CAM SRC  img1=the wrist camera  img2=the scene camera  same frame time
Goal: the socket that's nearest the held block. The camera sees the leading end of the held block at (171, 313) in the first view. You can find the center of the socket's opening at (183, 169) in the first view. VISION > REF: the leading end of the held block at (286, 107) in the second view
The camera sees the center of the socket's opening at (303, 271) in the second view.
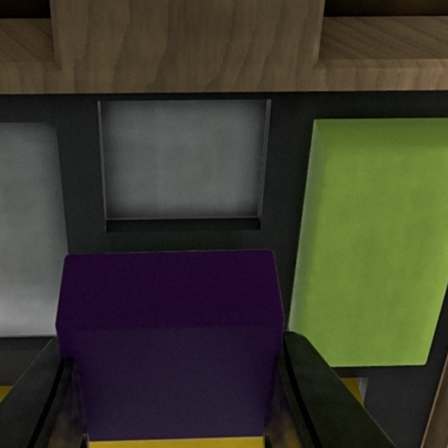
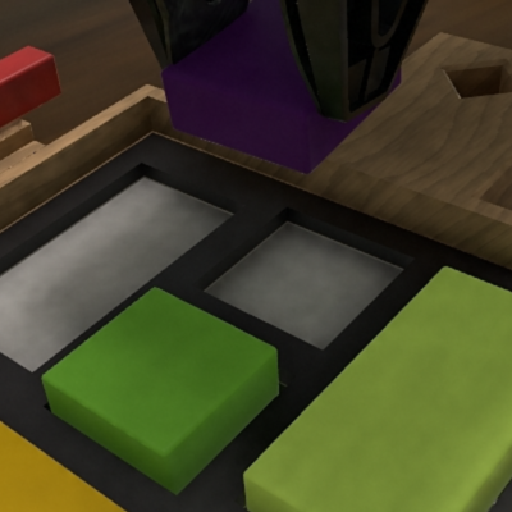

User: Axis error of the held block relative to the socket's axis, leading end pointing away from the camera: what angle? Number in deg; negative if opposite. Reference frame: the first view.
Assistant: -6
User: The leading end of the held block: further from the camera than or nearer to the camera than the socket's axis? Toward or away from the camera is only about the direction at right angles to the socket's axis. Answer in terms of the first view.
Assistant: nearer
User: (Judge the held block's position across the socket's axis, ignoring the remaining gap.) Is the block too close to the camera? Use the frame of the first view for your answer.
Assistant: Yes.
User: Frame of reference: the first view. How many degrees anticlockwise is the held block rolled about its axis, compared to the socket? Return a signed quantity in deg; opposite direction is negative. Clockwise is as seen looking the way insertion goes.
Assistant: 1
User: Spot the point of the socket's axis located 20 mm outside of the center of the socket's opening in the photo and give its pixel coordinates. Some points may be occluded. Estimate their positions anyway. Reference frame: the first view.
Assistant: (188, 248)
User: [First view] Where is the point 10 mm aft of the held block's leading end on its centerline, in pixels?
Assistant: (172, 379)
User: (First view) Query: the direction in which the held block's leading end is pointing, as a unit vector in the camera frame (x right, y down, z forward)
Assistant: [-0.02, -0.59, 0.81]
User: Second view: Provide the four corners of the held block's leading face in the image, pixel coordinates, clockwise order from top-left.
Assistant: (171, 130), (268, 48), (403, 84), (308, 177)
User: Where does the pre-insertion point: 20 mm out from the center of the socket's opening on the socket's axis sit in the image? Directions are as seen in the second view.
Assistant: (300, 181)
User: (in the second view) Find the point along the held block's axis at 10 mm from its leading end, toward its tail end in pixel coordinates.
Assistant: (280, 52)
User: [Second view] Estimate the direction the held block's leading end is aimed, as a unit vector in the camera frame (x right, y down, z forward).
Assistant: [0.16, 0.69, 0.71]
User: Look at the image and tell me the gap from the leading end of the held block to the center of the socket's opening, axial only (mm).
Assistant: 33.1 mm
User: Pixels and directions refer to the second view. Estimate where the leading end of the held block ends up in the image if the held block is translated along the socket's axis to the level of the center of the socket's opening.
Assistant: (292, 264)
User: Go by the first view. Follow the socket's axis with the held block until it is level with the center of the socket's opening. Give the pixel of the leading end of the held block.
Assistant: (167, 167)
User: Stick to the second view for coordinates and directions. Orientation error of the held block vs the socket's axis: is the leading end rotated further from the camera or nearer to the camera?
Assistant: further
